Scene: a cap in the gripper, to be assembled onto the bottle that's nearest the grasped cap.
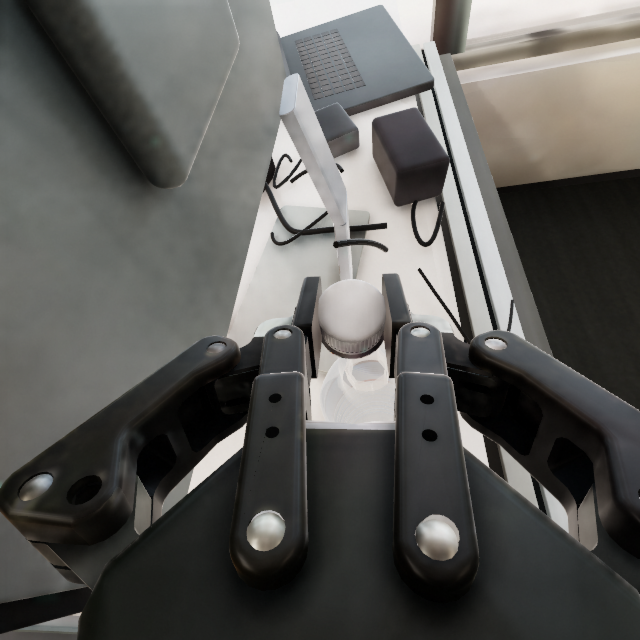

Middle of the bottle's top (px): [366, 364]
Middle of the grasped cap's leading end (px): [351, 326]
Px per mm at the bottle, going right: 2.1
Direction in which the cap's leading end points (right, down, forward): [0.09, 0.42, 0.90]
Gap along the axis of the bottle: 36.6 mm
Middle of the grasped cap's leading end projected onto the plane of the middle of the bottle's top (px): [359, 364]
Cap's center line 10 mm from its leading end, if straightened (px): [349, 313]

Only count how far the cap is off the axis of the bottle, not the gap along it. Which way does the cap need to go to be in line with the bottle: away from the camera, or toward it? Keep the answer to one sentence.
It needs to go toward the camera.

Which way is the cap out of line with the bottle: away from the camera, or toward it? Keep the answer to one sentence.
It is out of line away from the camera.

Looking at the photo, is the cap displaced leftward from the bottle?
Yes

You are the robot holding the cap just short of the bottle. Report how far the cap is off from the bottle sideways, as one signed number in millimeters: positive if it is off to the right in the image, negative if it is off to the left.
-3.4 mm

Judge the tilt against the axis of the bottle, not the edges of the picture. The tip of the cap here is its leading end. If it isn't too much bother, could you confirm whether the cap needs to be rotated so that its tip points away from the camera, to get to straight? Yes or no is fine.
No
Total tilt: 8 degrees
